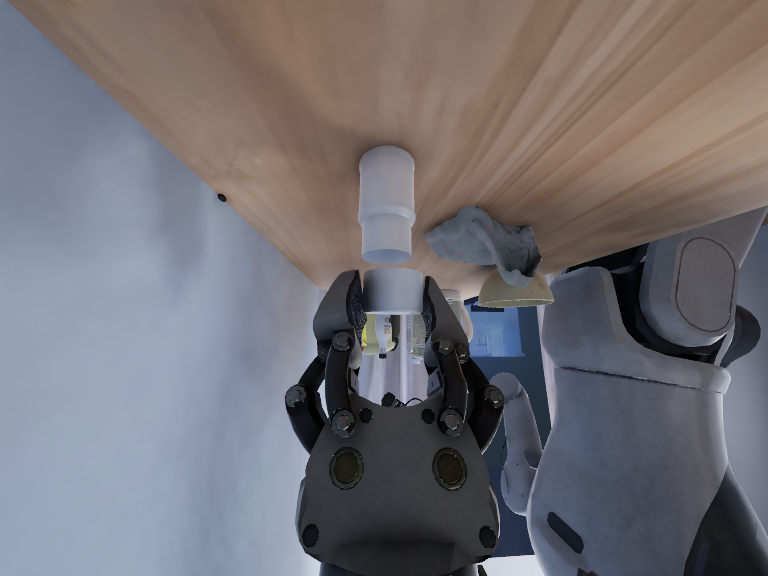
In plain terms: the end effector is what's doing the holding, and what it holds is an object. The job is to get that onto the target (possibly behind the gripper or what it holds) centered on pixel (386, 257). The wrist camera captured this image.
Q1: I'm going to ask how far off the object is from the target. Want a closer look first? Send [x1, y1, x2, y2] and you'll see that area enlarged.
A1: [350, 220, 470, 340]
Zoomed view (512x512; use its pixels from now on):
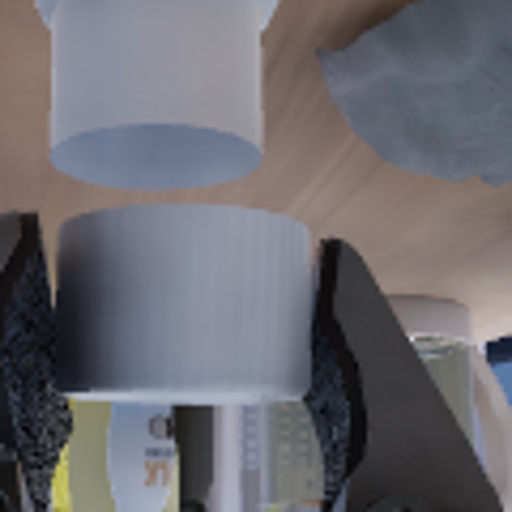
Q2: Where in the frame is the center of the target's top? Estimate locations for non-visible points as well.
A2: (155, 160)
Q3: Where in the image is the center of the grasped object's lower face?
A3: (182, 233)
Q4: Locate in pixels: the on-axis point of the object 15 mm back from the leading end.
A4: (181, 335)
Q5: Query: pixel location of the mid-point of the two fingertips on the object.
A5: (180, 239)
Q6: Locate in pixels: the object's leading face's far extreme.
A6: (181, 257)
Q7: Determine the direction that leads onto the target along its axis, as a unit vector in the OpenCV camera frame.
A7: [0.01, -0.98, 0.18]
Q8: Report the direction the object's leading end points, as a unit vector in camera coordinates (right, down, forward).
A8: [0.02, -0.99, 0.16]
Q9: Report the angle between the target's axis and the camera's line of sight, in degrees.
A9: 72
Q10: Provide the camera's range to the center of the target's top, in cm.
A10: 15.2 cm
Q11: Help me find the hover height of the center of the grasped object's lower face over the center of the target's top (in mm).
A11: 11.8
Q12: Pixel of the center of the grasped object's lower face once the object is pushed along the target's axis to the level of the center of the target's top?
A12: (182, 156)
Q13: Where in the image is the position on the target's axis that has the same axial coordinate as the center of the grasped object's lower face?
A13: (155, 236)
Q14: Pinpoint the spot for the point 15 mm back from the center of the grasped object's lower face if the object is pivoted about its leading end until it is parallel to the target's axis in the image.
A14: (182, 335)
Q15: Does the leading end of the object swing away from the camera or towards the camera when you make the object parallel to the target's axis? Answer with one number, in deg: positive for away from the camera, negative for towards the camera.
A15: 1
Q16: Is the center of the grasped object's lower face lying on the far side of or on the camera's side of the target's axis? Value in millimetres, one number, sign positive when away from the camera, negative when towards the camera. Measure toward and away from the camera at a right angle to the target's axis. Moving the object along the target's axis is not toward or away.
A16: -1.9
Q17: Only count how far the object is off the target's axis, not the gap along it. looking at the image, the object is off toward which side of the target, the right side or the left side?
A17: the right side
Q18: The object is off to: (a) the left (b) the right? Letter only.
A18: b
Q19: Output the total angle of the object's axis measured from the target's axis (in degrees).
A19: 1
